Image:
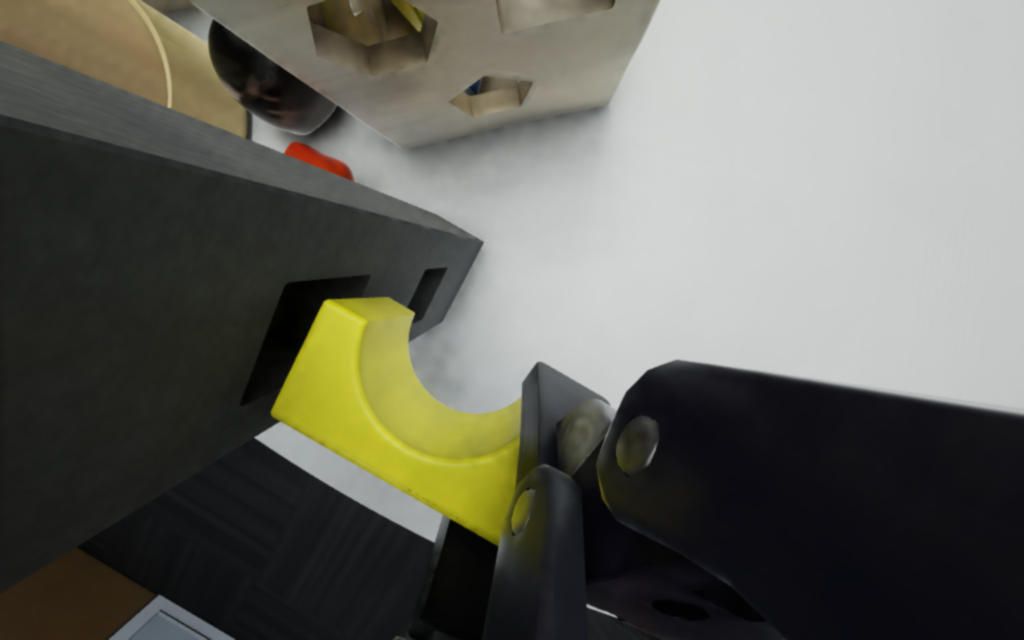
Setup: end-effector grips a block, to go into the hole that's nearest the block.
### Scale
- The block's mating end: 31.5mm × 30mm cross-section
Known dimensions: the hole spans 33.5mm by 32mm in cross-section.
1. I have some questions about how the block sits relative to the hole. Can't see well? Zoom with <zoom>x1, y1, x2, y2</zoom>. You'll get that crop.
<zoom>170, 190, 590, 610</zoom>
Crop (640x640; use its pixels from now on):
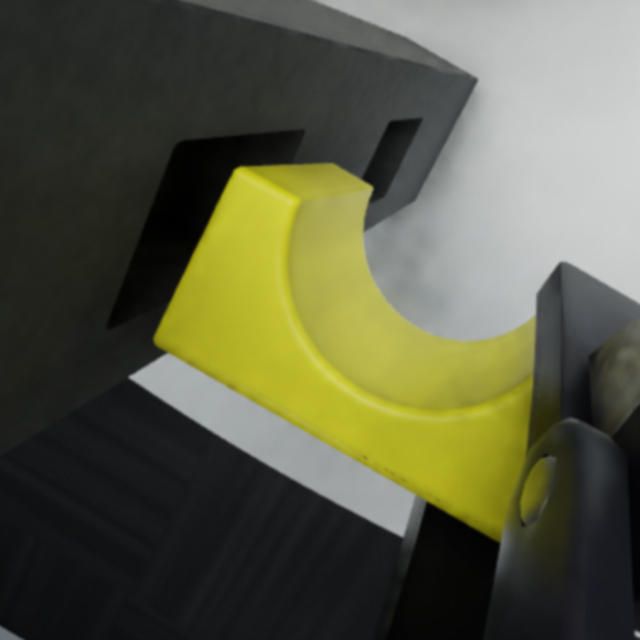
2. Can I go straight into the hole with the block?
Not yet. Twist the block 6.3° anticlockwise, as seen from its tail end. Then slide it straight in.
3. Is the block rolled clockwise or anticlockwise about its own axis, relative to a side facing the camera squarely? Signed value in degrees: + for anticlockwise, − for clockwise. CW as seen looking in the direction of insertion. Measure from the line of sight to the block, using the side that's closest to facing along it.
24.2
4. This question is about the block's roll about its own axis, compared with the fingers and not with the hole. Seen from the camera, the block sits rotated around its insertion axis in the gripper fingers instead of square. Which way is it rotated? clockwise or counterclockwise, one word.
clockwise
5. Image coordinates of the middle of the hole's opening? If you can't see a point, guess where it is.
[220, 217]
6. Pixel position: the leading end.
[253, 238]
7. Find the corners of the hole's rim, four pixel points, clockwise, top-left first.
[176, 141], [309, 128], [247, 264], [99, 337]
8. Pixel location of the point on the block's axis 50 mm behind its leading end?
[513, 385]
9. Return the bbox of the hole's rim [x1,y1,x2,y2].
[99, 128, 309, 337]
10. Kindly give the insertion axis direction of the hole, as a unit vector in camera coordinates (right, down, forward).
[-0.87, -0.50, 0.00]
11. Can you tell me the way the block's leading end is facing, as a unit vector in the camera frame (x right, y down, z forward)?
[-0.87, -0.49, 0.01]
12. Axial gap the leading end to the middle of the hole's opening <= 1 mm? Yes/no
no
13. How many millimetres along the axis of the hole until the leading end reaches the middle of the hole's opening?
6 mm
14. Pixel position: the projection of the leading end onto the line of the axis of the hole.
[253, 236]
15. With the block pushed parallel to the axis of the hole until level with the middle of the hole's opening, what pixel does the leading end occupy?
[220, 219]
